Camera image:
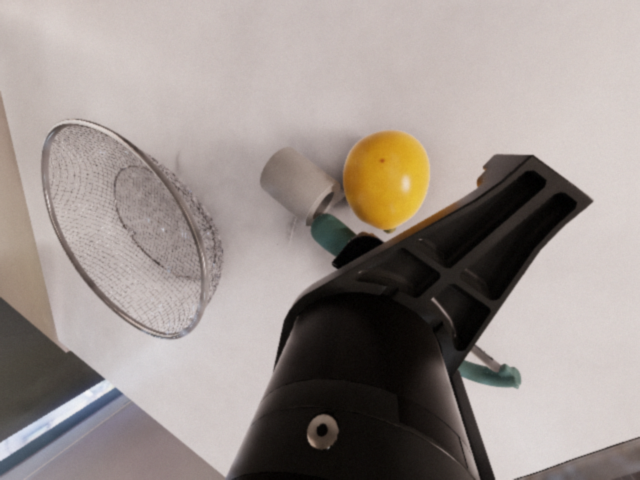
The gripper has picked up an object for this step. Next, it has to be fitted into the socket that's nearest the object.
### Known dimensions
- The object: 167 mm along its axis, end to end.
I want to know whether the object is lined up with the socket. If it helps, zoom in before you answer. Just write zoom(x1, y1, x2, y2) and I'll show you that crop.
zoom(270, 190, 370, 290)
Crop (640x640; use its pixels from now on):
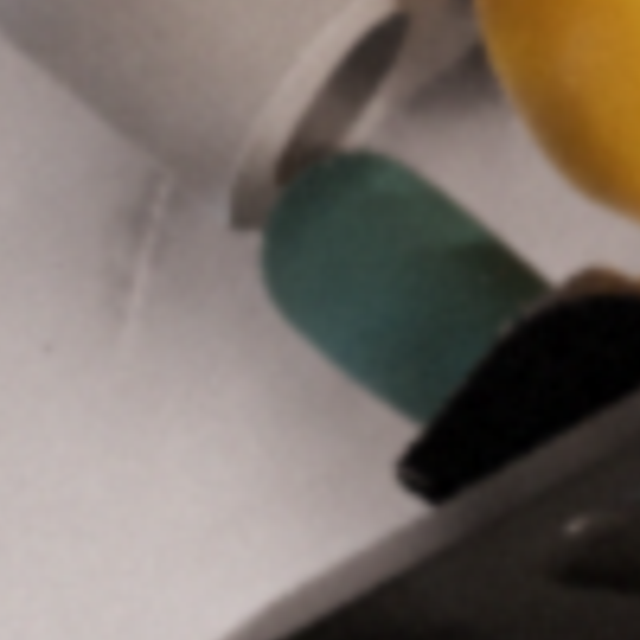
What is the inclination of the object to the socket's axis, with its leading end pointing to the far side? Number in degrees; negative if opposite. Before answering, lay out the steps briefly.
If it were straight, the object would be seen about 74° from end-on
It's seen about 73° from end-on
Its back end leans 74 - 73 = 1° to the near side, so its leading end points to the far side
Answer: 1
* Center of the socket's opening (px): [342, 100]
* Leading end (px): [287, 194]
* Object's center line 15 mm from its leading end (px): [379, 271]
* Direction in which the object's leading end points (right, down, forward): [-0.74, -0.63, 0.23]
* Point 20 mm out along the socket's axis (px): [470, 203]
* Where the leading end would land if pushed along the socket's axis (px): [278, 187]
